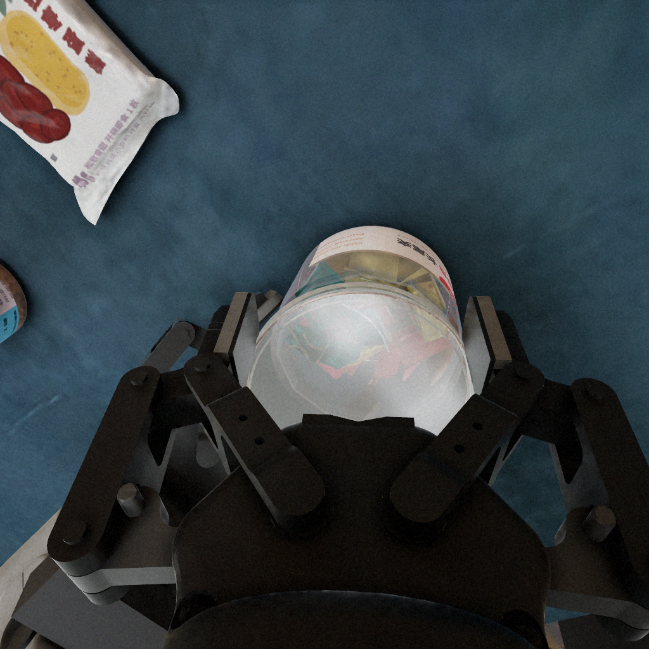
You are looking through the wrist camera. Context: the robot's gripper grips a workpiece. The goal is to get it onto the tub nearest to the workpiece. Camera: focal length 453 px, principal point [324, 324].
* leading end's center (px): [356, 389]
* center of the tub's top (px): [364, 355]
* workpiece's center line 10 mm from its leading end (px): [357, 401]
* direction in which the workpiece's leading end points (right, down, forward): [0.05, -0.38, 0.92]
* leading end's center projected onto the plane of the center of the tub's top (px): [362, 349]
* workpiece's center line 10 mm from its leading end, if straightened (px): [354, 404]
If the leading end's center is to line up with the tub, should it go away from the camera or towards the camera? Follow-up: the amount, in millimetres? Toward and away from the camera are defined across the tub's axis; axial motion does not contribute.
away, 3.6 mm
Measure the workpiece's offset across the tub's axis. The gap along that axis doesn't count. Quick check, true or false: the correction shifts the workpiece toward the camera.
False
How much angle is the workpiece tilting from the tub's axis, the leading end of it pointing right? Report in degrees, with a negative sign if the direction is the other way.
-5
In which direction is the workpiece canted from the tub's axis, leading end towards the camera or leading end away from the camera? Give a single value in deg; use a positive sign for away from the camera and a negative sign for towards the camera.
10
